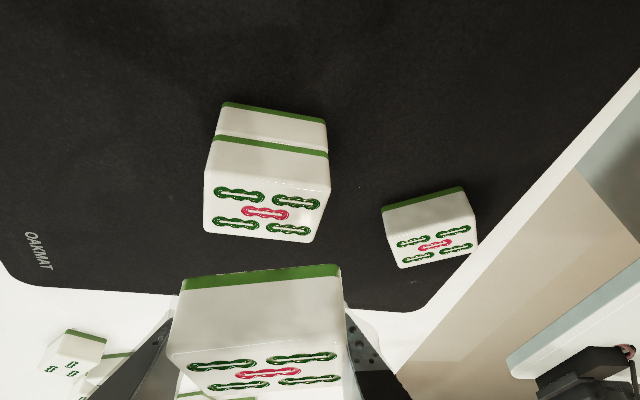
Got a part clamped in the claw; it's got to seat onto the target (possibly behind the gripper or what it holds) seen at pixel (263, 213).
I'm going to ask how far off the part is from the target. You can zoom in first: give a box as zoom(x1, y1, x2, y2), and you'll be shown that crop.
zoom(70, 30, 440, 400)
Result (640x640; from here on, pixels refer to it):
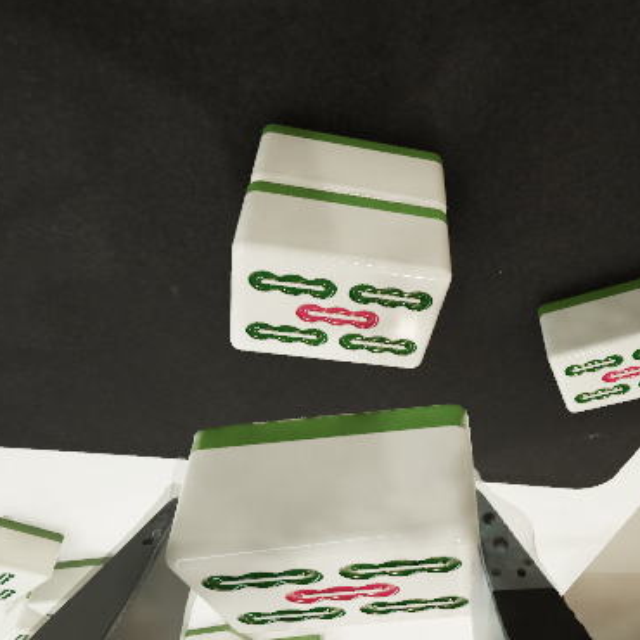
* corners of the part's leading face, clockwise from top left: (190, 425), (465, 398), (477, 497), (254, 517)
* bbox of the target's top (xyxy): [227, 244, 453, 373]
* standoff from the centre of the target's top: 34.9 mm
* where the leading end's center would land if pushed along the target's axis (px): (355, 316)
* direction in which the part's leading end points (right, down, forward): [-0.04, -0.72, 0.70]

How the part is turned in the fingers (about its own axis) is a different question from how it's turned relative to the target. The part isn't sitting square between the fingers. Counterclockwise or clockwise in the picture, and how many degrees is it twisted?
Counterclockwise, 8°

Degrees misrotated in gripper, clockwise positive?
-8°

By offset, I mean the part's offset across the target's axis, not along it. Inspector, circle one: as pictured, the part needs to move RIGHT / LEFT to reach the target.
Left

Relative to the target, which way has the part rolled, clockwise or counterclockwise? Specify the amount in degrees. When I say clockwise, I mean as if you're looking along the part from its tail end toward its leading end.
21° counterclockwise

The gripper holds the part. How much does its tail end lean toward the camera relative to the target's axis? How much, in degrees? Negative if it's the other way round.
+1
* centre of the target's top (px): (335, 316)

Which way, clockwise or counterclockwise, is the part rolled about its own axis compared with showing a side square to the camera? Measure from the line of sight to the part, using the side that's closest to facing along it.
counterclockwise
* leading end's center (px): (347, 464)
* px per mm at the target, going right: 4.7
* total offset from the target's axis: 4.4 mm
